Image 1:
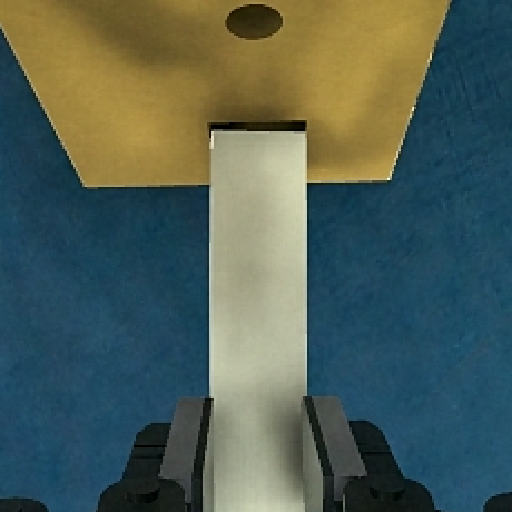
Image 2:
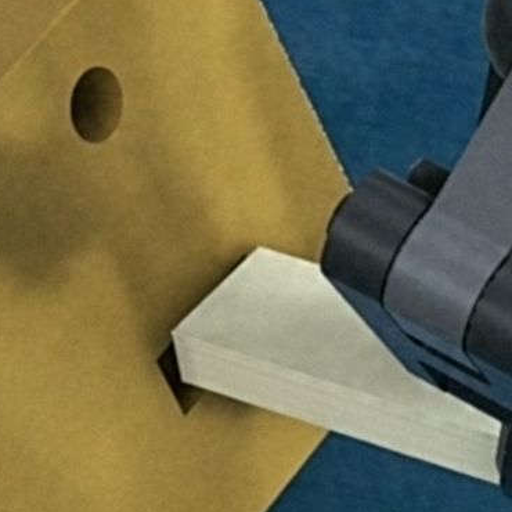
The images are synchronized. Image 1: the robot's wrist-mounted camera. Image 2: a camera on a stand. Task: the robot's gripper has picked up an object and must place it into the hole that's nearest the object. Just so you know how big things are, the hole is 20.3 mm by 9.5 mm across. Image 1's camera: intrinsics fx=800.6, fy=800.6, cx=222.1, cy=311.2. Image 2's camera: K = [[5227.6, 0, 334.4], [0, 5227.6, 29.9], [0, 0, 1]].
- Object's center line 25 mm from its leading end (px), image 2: [384, 365]
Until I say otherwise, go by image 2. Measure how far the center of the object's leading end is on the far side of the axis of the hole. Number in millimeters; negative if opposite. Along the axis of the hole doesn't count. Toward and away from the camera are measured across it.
-2.8
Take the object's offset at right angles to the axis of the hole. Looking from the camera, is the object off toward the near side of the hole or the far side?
Near side
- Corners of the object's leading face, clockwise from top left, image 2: [171, 331], [259, 246], [268, 295], [182, 380]
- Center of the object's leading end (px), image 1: [257, 137]
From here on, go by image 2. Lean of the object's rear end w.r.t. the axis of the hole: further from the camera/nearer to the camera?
Further
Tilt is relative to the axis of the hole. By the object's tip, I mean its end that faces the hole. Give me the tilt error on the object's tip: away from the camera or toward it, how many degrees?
Toward the camera, 8°
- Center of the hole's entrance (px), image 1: [257, 133]
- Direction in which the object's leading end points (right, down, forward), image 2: [-0.81, -0.22, 0.54]
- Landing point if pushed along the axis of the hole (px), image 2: [202, 310]
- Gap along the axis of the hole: 3.0 mm
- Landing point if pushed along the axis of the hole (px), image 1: [257, 123]
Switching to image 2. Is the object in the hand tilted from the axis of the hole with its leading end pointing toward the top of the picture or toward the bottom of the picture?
Up
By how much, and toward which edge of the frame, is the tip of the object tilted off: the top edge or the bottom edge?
8° toward the top edge
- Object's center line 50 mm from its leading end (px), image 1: [257, 383]
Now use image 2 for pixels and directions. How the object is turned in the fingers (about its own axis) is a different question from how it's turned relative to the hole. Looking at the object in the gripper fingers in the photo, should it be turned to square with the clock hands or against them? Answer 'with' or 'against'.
against
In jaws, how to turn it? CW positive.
-5°
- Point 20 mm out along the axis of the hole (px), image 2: [336, 351]
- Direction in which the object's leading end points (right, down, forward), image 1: [0.00, -1.00, 0.08]
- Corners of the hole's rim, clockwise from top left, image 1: [207, 123], [306, 120], [304, 142], [210, 144]
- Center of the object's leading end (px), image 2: [220, 313]
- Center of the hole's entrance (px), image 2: [214, 334]
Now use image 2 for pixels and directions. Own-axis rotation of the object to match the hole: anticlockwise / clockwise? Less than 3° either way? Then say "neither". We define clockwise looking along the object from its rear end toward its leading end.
Anticlockwise
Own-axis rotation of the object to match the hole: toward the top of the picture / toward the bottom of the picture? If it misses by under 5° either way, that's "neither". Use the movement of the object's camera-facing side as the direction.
Down
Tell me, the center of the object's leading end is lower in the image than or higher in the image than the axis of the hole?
Higher
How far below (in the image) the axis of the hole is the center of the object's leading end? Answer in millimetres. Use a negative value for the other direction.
-2.8
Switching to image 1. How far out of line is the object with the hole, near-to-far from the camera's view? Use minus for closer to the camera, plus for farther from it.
-4.0 mm
